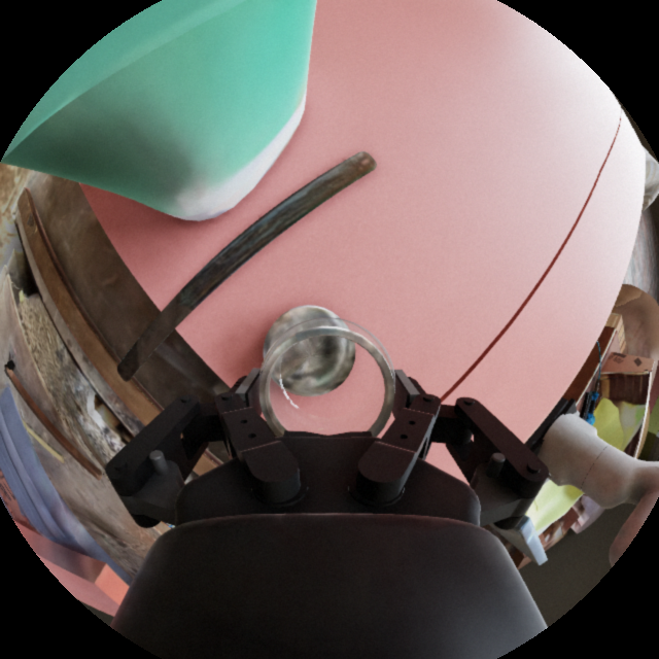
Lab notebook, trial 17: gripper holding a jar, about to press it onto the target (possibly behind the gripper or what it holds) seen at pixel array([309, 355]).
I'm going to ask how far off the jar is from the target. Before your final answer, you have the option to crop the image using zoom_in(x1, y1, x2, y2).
zoom_in(270, 310, 420, 460)
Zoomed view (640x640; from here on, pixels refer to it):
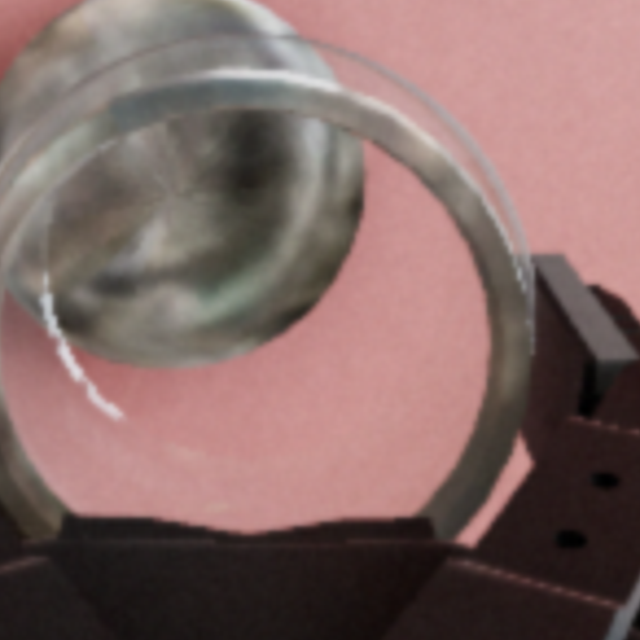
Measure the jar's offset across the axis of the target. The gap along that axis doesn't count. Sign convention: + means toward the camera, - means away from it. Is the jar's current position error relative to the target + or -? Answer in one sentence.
The error is -.
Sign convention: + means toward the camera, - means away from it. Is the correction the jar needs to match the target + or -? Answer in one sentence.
The correction is +.
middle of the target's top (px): [168, 195]
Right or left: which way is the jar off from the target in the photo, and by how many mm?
Right, 10.8 mm
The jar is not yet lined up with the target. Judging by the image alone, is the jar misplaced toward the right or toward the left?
Toward the right
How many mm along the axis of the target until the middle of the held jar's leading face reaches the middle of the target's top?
Unclear from this far: probably 0 to 15 mm. A closer look would help.
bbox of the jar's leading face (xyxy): [38, 54, 459, 467]
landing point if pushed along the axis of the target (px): [244, 254]
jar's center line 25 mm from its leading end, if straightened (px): [264, 324]
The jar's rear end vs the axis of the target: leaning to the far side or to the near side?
near side
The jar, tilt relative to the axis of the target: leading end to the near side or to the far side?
far side
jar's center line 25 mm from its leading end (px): [246, 300]
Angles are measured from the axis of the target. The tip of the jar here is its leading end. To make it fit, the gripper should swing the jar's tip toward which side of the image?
Left
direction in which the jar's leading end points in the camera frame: [0.01, -0.02, 1.00]
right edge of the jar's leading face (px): [456, 228]
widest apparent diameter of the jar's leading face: 422 px
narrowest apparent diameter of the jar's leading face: 411 px
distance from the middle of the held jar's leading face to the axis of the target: 17.0 mm
